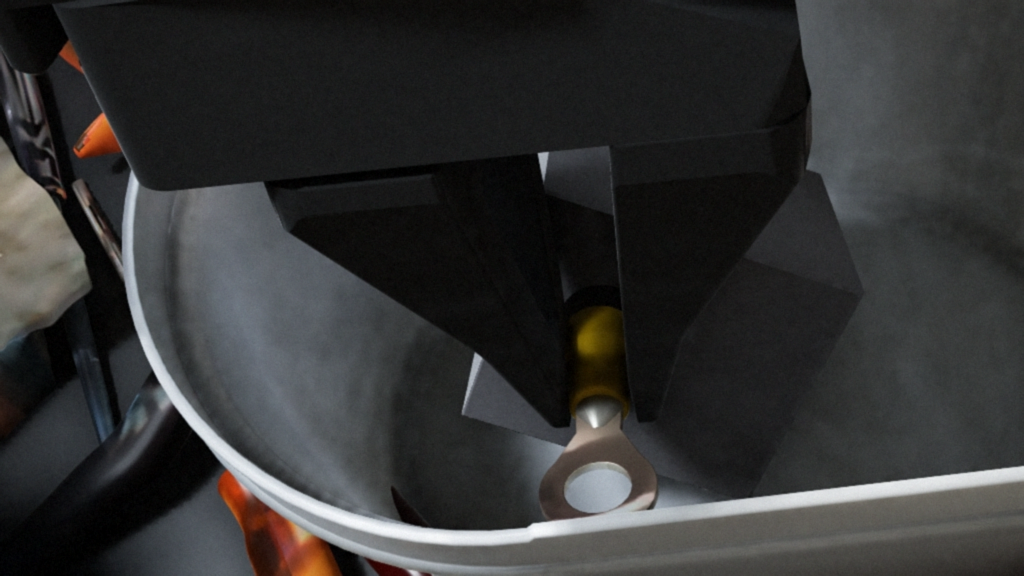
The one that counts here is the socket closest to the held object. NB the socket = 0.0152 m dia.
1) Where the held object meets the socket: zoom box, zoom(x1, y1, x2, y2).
zoom(470, 210, 780, 520)
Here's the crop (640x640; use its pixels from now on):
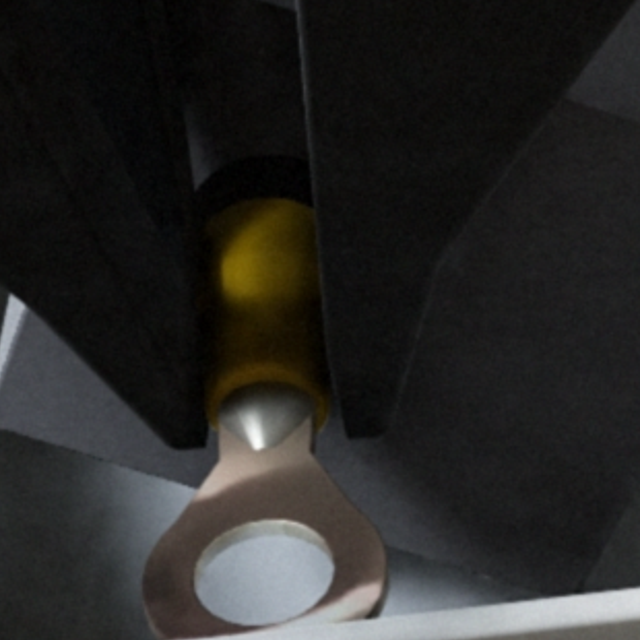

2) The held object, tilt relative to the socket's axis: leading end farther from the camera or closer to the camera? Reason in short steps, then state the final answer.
Leading end at (269, 254)
30 mm back along its center line: (265, 515)
If it were straight, that would be at (261, 479)
The difference has a component of 36.9 px farther from the camera
At about 11.2 px/mm, that's 36.9 / 11.2 = 3.3 mm
Its tail end leans asin(3.3 / 30) = 6° that way, so its leading end points closer to the camera
Final answer: Closer

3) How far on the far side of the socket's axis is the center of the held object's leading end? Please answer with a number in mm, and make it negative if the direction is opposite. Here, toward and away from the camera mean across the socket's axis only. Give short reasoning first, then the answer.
Leading end at (269, 254), socket at (272, 231)
Gap along the axis ≈ 7.8 mm
Pushed straight in, it lands at (270, 205)
Its miss has a component of 25.7 px closer to the camera
Scale that way ≈ 10.06 px/mm
Offset = 25.7 / 10.06 = 2.6 mm
Final answer: -2.6

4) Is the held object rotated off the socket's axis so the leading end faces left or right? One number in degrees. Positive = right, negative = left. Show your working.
Leading end at (269, 254)
30 mm back along its center line: (265, 515)
If it were straight, that would be at (261, 479)
The difference has a component of 5.9 px right
At about 14.12 px/mm, that's 5.9 / 14.12 = 0.4 mm
Its tail end leans asin(0.4 / 30) = 1° that way, so its leading end points left
Final answer: -1
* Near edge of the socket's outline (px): (275, 154)
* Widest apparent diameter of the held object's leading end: 150 px
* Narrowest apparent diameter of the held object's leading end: 117 px
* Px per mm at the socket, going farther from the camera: 10.0
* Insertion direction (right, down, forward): [0.09, -0.50, 0.86]
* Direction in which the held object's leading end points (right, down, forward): [0.07, -0.59, 0.81]
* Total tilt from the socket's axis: 6 deg
